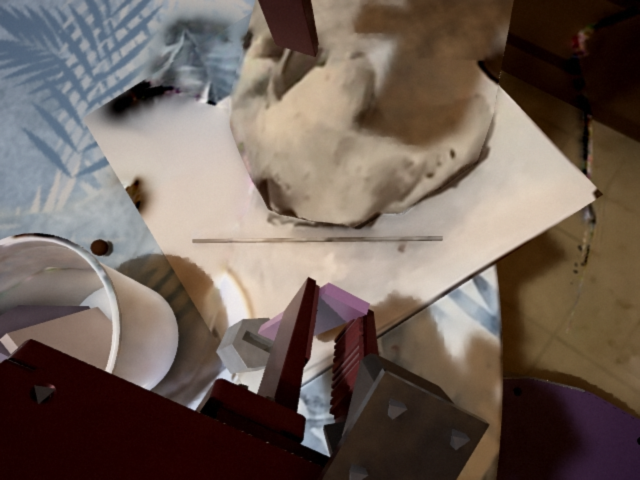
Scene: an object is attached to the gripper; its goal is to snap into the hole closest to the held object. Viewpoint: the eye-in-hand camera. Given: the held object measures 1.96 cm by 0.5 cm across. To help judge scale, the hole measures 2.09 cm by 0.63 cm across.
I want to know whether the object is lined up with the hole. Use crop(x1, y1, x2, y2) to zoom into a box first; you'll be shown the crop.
crop(210, 300, 310, 400)
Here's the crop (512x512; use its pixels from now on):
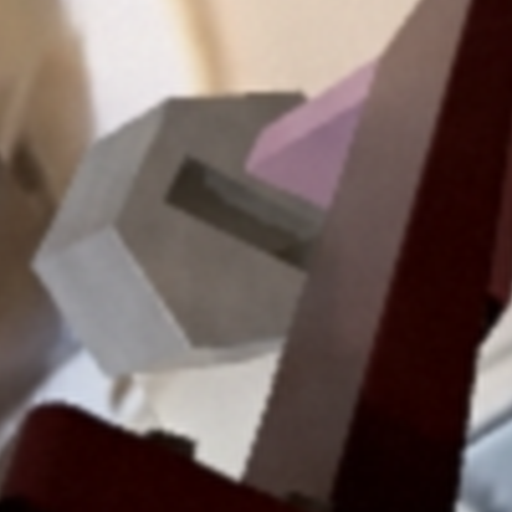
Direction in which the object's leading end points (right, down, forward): [-0.38, 0.33, 0.87]
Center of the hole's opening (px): [249, 215]
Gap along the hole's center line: 20 mm
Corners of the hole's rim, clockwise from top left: [185, 154], [331, 230], [312, 277], [164, 201]

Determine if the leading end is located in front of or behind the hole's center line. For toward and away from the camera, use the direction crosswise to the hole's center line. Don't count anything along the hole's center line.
Behind

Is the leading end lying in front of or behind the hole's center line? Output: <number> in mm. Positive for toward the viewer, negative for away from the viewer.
-2
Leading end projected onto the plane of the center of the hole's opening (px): [266, 213]
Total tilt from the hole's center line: 5 deg
